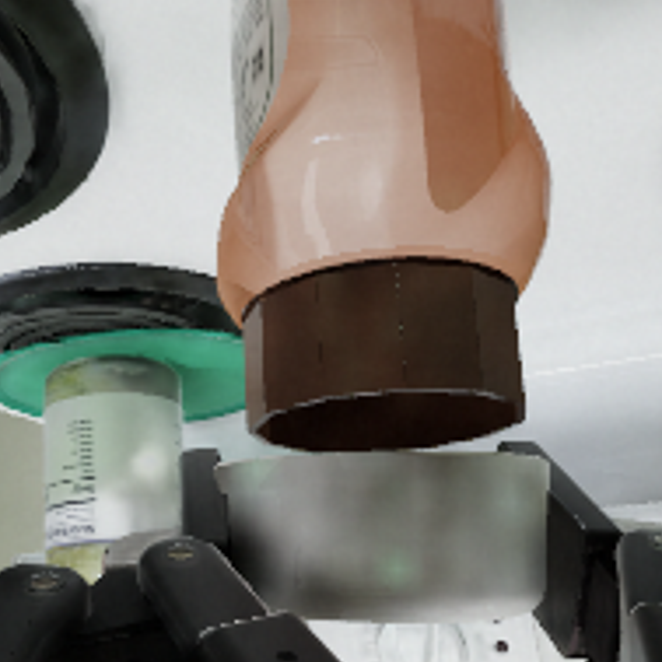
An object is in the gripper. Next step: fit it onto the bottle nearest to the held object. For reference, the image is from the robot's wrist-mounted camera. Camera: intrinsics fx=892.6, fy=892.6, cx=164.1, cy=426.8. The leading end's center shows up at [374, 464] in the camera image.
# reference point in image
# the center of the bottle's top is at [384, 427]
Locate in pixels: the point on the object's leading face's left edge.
[215, 468]
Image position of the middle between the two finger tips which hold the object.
[351, 483]
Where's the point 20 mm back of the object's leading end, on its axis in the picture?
[377, 585]
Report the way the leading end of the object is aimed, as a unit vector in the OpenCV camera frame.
[0.00, -0.99, 0.12]
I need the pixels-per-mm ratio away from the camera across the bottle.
1.3
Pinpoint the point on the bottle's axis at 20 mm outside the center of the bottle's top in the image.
[392, 541]
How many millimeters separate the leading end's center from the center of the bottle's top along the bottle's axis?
7.7 mm
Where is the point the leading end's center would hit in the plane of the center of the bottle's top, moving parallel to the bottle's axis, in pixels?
[371, 420]
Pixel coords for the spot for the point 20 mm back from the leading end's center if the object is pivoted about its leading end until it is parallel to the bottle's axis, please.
[381, 585]
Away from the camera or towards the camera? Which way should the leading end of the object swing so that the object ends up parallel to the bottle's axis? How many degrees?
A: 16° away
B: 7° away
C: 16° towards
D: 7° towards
B
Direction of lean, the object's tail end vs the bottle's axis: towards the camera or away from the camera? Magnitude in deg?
Away, 7°
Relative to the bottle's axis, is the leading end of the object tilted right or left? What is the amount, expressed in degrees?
Right, 2°
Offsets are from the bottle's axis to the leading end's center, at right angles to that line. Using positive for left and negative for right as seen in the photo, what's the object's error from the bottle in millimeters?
+2.1 mm
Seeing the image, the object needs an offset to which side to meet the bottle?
The right
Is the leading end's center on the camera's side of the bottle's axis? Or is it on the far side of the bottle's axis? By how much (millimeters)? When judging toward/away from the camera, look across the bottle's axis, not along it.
Unclear from this view: somewhere between 9.0 mm to the camera's side and 3.0 mm to the far side. I'd look again from closer, or from another side.
